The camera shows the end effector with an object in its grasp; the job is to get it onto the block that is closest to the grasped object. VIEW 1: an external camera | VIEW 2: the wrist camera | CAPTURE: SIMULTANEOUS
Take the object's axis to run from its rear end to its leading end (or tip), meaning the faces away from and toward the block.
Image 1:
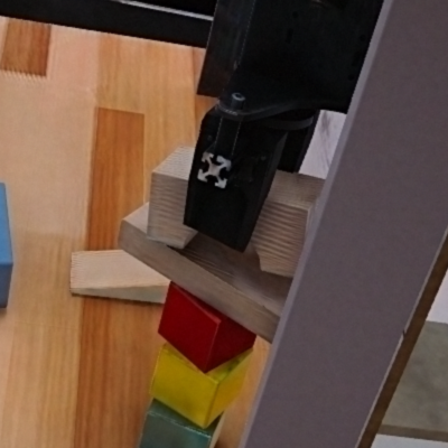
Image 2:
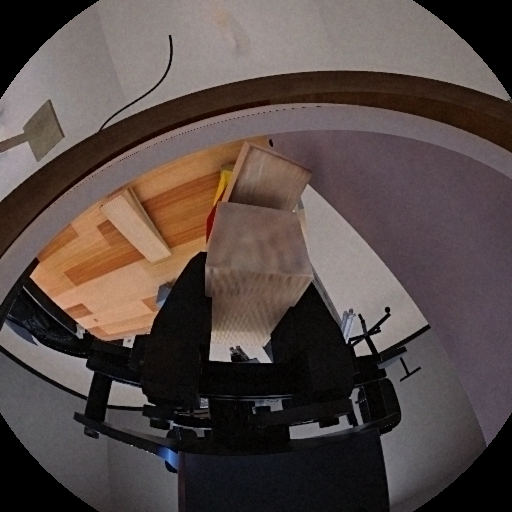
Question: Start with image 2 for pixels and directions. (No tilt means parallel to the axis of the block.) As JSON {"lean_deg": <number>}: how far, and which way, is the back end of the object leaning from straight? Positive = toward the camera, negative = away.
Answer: {"lean_deg": -7}
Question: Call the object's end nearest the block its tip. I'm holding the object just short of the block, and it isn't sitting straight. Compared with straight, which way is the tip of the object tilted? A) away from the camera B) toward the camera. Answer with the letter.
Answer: B
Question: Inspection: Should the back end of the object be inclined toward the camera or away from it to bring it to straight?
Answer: The back end should be inclined 7° toward the camera.
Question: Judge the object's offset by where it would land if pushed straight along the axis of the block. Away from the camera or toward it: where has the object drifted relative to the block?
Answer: Away from it
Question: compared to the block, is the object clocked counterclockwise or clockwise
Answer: counterclockwise
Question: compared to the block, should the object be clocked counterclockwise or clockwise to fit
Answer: clockwise
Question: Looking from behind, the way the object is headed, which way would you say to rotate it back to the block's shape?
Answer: Clockwise.
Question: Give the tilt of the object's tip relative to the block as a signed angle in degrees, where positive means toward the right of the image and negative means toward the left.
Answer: +10°
